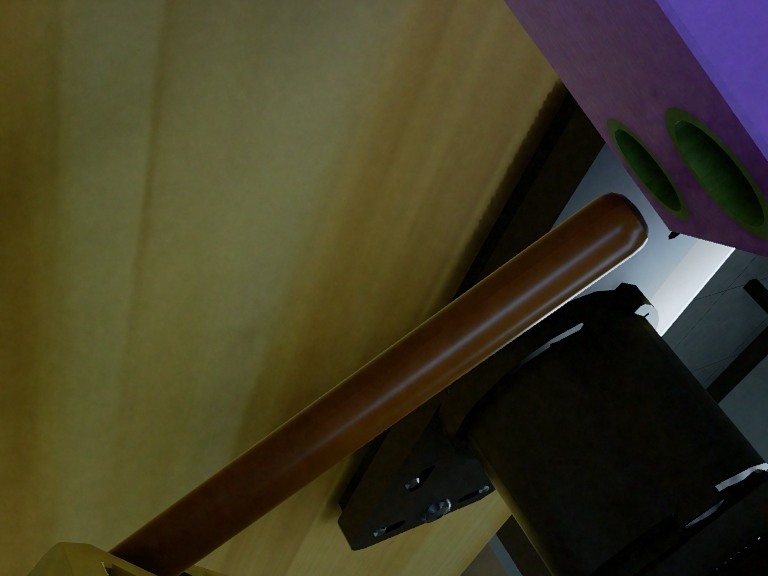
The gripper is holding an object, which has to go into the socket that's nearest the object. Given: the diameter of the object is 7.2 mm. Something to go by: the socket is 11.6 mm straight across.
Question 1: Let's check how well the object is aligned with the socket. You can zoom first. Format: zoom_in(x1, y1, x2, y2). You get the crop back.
zoom_in(398, 30, 768, 400)
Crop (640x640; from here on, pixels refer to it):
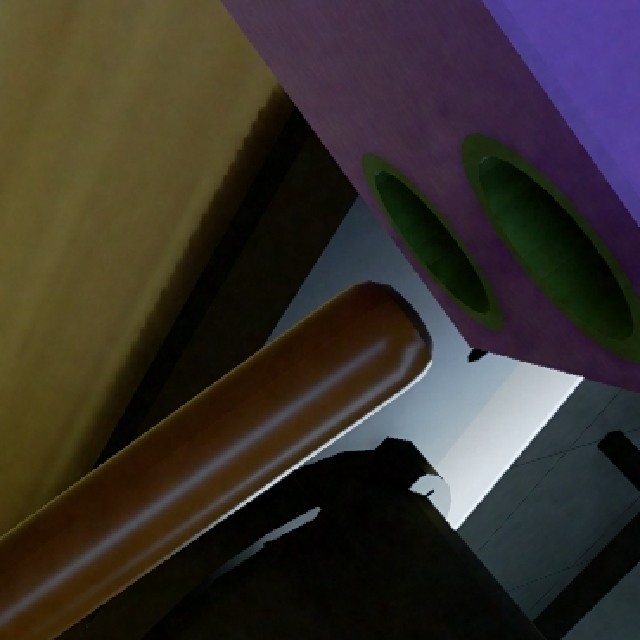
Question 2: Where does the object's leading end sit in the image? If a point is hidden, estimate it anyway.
(413, 312)
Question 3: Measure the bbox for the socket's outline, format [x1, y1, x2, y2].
[374, 170, 489, 314]
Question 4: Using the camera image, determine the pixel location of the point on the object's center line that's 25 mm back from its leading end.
(84, 547)
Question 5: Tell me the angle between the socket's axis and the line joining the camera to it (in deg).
78 degrees
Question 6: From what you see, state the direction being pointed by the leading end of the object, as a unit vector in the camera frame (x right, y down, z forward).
[0.80, -0.59, -0.11]
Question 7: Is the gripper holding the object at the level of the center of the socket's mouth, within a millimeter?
no
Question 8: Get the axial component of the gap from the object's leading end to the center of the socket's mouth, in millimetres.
5 mm
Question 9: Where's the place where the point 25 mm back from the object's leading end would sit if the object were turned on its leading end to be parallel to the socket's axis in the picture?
(87, 552)
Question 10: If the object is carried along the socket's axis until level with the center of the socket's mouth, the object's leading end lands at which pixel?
(476, 266)
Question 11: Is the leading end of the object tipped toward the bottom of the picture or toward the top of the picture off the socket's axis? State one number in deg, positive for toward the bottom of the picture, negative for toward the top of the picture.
1
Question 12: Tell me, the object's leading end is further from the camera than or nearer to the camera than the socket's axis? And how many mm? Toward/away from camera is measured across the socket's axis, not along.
nearer, 6 mm
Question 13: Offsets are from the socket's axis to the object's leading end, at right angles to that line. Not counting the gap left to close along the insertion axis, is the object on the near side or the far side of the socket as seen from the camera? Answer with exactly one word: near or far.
near
